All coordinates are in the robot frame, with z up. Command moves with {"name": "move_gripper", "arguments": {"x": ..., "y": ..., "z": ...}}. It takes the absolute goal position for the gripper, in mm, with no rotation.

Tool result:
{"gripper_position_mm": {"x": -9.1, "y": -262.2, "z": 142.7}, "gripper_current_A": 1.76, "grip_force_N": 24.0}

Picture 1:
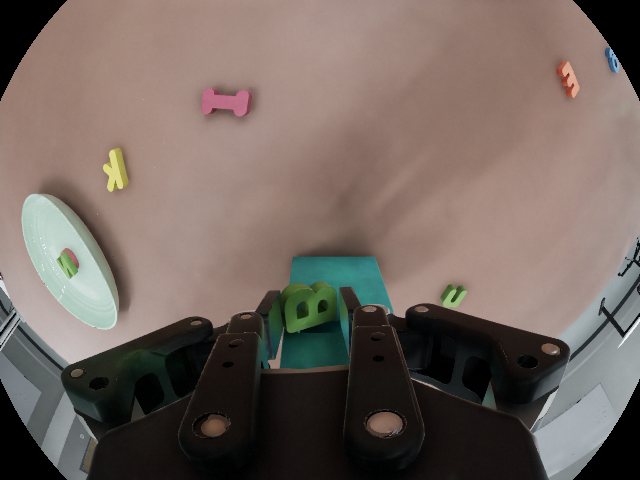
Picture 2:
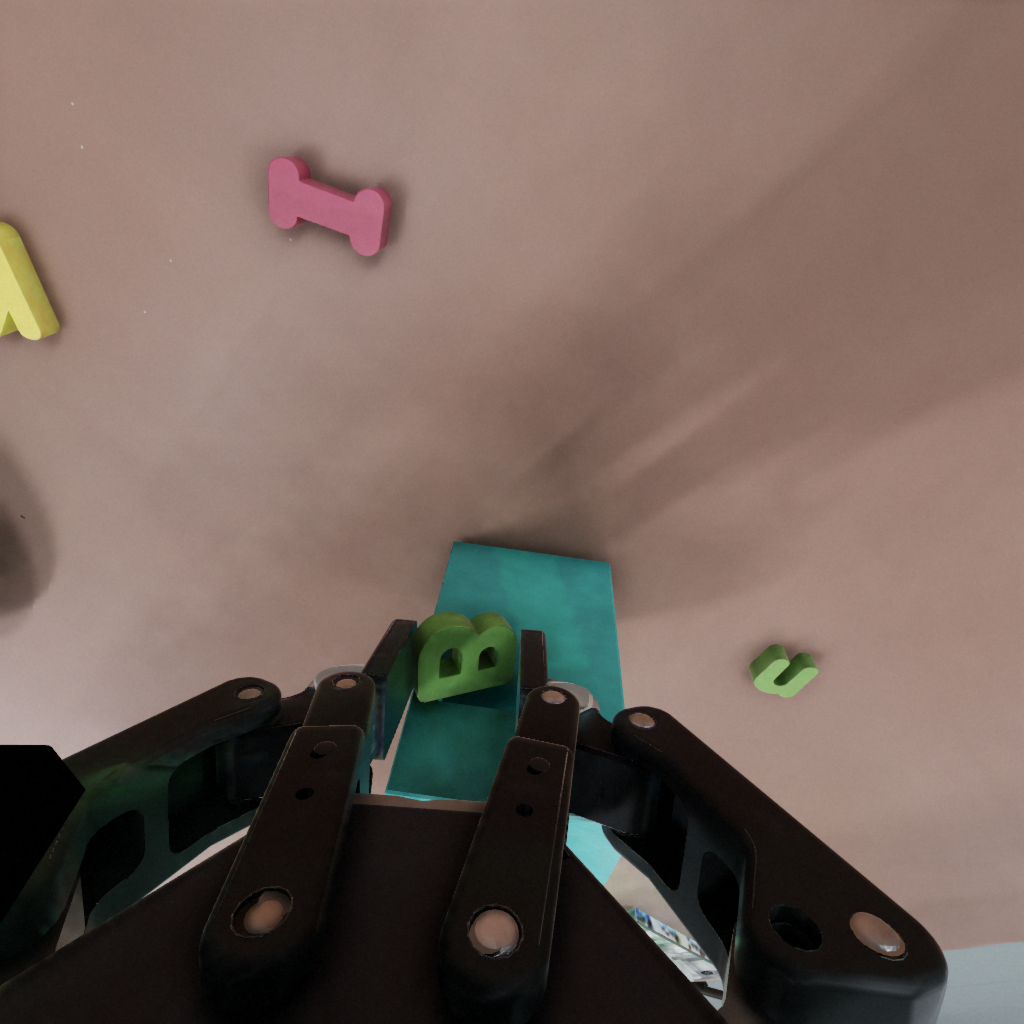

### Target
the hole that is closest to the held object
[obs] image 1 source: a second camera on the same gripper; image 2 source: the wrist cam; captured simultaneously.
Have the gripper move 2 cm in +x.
{"name": "move_gripper", "arguments": {"x": 10.9, "y": -262.2, "z": 142.7}}
